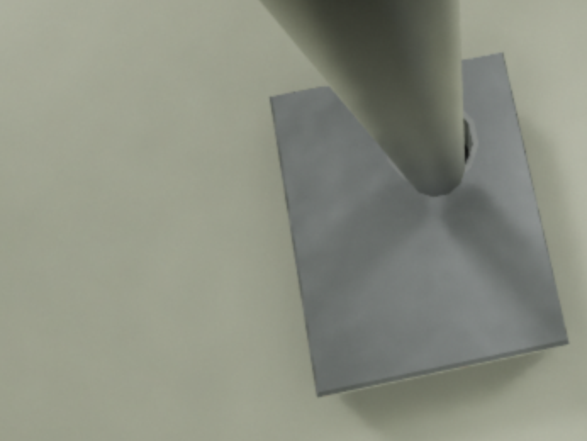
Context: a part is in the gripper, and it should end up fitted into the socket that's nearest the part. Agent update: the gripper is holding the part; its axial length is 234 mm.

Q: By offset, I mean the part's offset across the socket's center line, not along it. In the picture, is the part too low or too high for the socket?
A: It's too low in the picture.
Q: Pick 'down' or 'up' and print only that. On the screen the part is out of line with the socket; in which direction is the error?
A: down
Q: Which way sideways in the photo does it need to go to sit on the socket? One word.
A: left
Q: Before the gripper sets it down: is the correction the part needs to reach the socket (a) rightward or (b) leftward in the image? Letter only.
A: b
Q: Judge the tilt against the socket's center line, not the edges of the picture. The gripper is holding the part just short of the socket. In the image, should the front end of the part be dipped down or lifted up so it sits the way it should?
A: down
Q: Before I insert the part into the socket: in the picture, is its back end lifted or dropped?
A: Dropped
